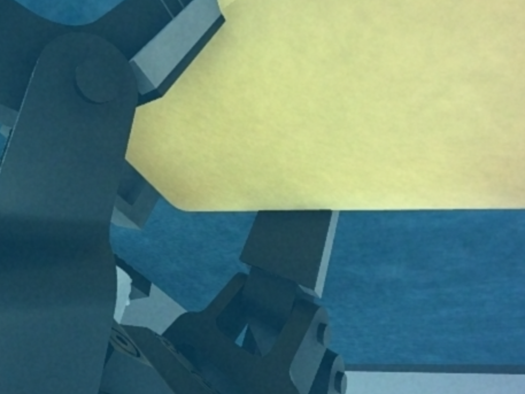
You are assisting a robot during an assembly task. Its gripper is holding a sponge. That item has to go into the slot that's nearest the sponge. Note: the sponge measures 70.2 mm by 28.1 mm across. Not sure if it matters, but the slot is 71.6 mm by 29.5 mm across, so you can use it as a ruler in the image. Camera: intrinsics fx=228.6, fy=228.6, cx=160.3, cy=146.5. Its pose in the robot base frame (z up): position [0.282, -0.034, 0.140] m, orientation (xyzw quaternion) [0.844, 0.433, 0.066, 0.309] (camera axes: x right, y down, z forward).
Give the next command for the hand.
Swing the sponge's tail end 4.0 degrees to the near side, pivoting on its leading end. Shift the sponge 0.8 mm toward the top of the picture and 5.5 mm to the far side. Then slide it straight in.
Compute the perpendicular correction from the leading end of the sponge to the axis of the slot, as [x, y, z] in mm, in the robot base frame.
[2.3, 2.0, -4.6]
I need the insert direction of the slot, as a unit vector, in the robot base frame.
[0.00, -0.91, -0.40]
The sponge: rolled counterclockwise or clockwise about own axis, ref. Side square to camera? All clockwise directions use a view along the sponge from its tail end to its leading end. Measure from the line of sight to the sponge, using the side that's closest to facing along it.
counterclockwise
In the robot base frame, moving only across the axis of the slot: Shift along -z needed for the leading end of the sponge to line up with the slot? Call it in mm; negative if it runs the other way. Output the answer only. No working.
4.6
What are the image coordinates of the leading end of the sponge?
(145, 146)
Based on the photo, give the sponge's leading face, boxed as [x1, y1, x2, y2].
[78, 78, 191, 209]
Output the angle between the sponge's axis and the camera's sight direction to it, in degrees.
41.9
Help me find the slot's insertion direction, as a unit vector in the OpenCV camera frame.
[-0.64, 0.16, 0.75]
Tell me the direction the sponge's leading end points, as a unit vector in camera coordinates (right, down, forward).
[-0.68, 0.20, 0.70]
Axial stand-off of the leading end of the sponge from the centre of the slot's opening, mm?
49.3 mm
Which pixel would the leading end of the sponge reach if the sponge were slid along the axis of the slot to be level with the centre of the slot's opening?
(100, 159)
